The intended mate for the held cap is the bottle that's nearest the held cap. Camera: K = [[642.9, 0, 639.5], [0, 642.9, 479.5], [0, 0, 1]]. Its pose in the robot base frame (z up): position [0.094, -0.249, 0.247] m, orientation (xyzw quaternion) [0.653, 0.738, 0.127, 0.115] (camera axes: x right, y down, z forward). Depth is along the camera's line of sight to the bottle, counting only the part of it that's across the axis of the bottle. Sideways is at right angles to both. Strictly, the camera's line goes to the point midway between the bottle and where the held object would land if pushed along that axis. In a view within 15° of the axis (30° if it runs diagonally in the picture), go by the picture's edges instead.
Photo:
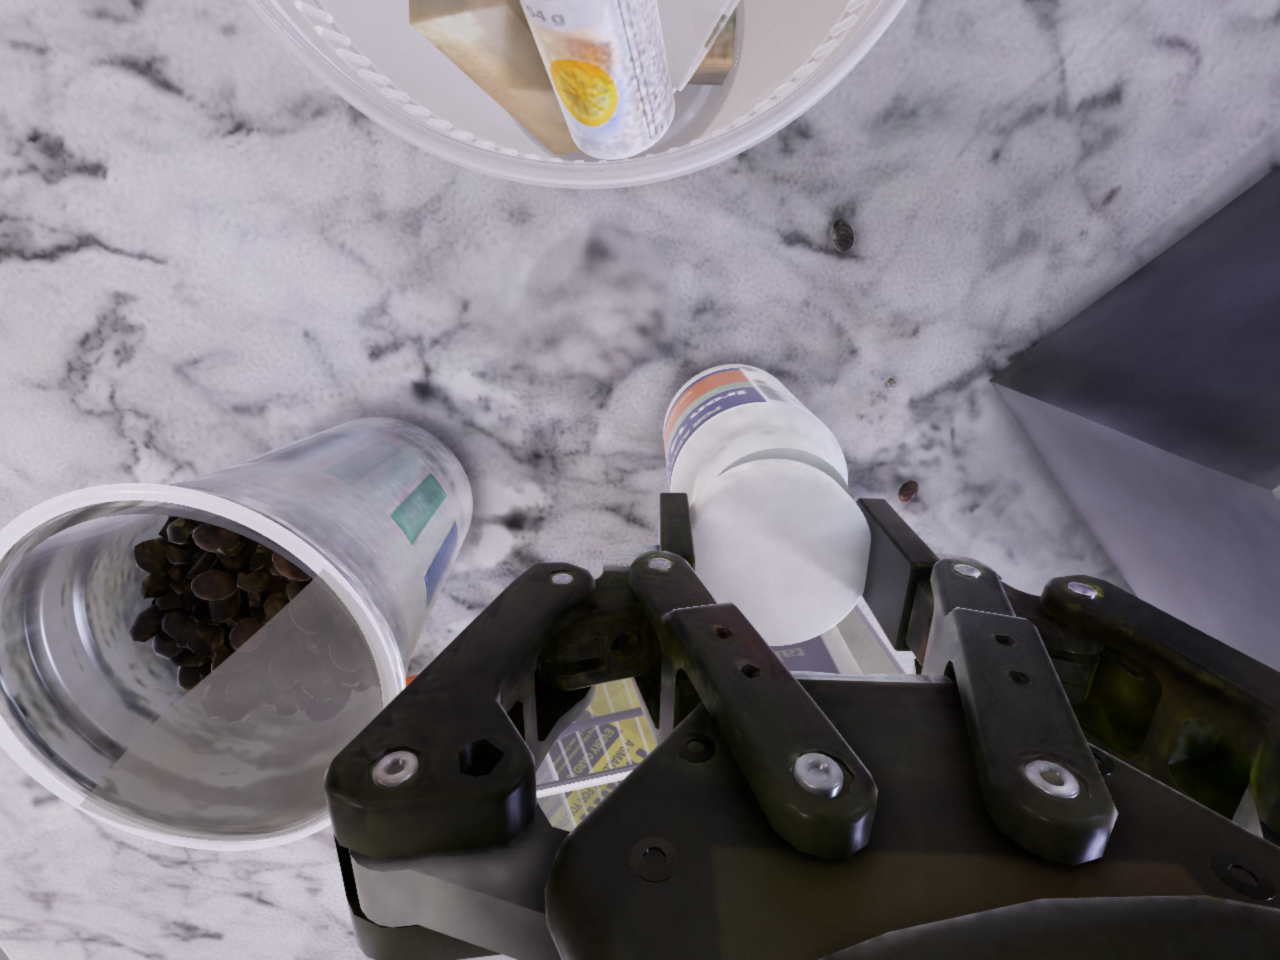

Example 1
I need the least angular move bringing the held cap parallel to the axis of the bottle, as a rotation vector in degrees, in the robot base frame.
[-2, 3, 0]
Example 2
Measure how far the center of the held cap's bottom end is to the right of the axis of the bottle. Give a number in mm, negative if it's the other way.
-3.8
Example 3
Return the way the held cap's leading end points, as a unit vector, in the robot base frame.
[0.05, 0.03, -1.00]
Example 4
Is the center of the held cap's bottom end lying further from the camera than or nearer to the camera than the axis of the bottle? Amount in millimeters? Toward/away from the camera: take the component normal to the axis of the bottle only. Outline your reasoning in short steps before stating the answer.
Leading end at x=769, y=545, bottle at x=775, y=523
Gap along the axis ≈ 2.2 mm
Pushed straight on, it lands at x=768, y=541
Its miss has a component of 14.0 px further from the camera
Scale that way ≈ 3.47 px/mm
Offset = 14.0 / 3.47 = 4.0 mm
Answer: 4.0 mm further
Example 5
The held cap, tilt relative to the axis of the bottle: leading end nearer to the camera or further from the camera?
Further
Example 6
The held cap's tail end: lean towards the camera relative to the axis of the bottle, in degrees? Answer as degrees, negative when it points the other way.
+3
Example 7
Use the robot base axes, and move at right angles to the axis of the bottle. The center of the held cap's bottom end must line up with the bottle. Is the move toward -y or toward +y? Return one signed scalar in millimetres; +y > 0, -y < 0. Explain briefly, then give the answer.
Move to the right ≈ 3.8 mm, along [-0.55, 0.84, 0.00]
Move further from the camera ≈ -4.0 mm, along [0.84, 0.55, 0.00]
y: 3.8 × 0.84 + -4.0 × 0.55 = 1.0 mm
Answer: +1.0
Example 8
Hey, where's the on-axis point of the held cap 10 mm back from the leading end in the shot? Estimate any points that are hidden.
x=776, y=561
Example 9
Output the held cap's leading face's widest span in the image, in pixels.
182
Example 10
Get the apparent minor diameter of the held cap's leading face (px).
166
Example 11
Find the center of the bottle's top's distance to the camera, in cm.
17.0 cm
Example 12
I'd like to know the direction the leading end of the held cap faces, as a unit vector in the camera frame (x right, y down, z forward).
[0.03, -0.29, 0.96]
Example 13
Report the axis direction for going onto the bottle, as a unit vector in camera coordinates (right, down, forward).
[0.00, -0.34, 0.94]
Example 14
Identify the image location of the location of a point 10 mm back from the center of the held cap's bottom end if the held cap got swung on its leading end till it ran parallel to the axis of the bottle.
x=777, y=563
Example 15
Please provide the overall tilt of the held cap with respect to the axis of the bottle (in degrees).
3
